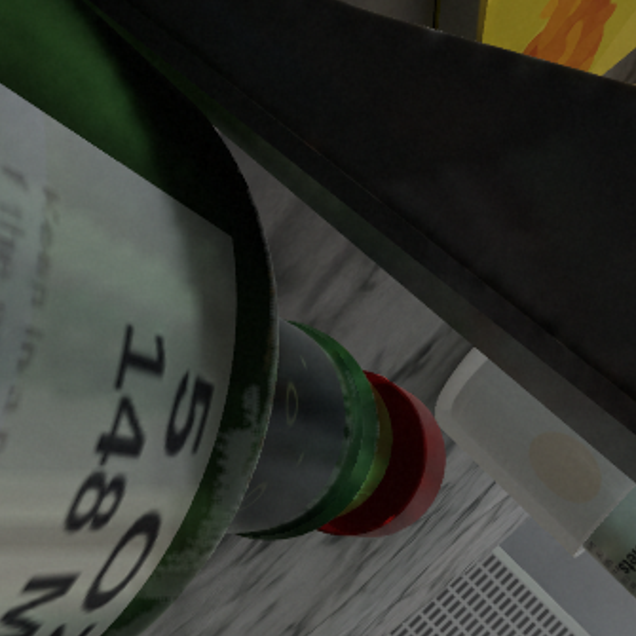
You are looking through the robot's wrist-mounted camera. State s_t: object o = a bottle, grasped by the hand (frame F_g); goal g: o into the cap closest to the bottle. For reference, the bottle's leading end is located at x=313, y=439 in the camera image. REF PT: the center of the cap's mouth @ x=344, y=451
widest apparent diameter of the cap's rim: 162 px
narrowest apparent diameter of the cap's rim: 153 px
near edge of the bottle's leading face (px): x=388, y=462
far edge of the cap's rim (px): x=272, y=428
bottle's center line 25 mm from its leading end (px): x=248, y=423
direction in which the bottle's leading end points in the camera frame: [0.32, 0.17, 0.93]
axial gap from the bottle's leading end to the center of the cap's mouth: 3.0 mm
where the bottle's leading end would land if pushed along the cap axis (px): x=320, y=441
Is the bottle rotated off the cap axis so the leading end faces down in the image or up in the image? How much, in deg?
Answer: up, 1.3°
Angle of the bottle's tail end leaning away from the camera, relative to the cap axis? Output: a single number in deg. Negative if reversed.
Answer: -0.8
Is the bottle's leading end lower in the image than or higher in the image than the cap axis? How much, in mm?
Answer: higher, 0.3 mm
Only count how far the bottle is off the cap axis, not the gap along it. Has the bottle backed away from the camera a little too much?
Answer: Yes
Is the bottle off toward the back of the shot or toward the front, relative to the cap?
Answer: Toward the back
